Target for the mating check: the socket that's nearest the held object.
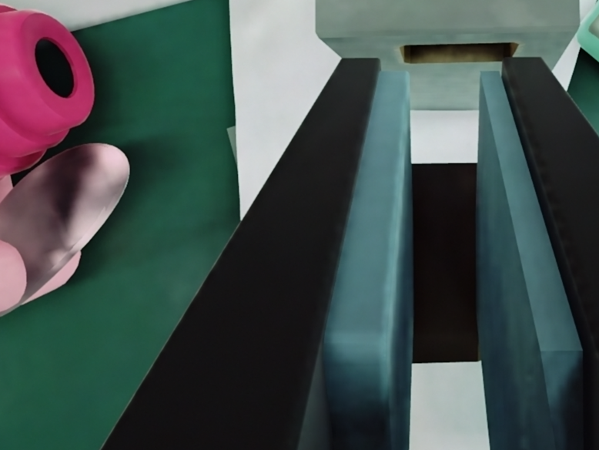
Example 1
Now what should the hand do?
Roll the held object 7 degrees counterclockwise, as seen from its rear end. Shift the held object 2 mm right. Then push it straight in.

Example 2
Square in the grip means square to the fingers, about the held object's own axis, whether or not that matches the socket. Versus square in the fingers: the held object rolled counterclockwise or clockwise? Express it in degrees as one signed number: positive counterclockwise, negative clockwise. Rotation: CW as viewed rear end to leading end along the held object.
-2

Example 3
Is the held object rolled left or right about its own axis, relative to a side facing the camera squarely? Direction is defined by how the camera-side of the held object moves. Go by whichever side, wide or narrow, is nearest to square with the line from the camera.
right

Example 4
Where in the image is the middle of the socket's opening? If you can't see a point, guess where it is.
[457, 53]

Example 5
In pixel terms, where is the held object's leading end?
[442, 162]

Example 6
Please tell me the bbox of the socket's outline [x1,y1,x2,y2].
[392, 42, 519, 63]

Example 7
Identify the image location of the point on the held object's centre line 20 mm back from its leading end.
[444, 331]

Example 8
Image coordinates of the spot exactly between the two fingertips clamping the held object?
[441, 186]

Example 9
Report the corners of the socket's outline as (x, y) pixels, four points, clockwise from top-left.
[392, 45], [519, 42], [514, 61], [405, 63]

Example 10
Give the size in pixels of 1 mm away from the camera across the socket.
1.7

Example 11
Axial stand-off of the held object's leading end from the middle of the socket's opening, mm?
13 mm

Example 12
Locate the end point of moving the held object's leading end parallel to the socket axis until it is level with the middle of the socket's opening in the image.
[441, 53]

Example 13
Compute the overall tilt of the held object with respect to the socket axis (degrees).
2 degrees
